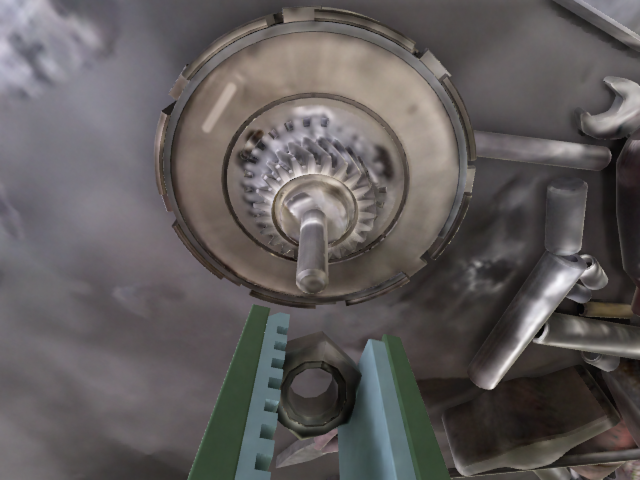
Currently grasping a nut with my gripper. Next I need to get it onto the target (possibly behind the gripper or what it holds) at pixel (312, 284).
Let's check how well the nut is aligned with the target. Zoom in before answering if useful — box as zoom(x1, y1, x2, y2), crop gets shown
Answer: zoom(190, 230, 430, 470)
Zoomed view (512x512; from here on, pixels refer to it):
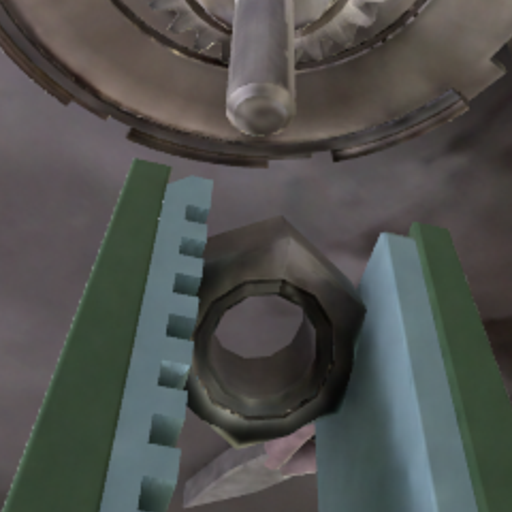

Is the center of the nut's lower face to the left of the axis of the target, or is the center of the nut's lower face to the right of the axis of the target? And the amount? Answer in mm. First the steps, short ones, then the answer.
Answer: Leading end at (256, 311), target at (260, 116)
Gap along the axis ≈ 29.2 mm
Pushed straight on, it lands at (262, 115)
Its miss has a component of 1.9 px right
Scale that way ≈ 7.77 px/mm
Offset = 1.9 / 7.77 = 0.2 mm
Answer: Right, 0.2 mm

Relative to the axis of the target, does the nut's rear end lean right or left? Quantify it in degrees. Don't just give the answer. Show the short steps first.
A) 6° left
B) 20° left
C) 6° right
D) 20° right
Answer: Leading end at (256, 311)
10 mm back along its center line: (266, 358)
If it were straight, that would be at (253, 410)
The difference has a component of 11.1 px right
At about 11.66 px/mm, that's 11.1 / 11.66 = 1.0 mm
Its rear end leans asin(1.0 / 10) = 6° that way, so its leading end points left
Answer: C

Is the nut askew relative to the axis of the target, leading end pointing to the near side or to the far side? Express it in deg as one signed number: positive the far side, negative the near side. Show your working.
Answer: If it were straight, the nut would be seen about 54° from end-on
It's seen about 23° from end-on
Its rear end leans 54 - 23 = 31° to the near side, so its leading end points to the far side
Answer: 31

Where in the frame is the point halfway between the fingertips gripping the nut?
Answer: (261, 295)

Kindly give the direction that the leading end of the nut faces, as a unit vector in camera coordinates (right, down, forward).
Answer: [-0.11, -0.03, 0.99]

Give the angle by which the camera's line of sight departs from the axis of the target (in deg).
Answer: 41°
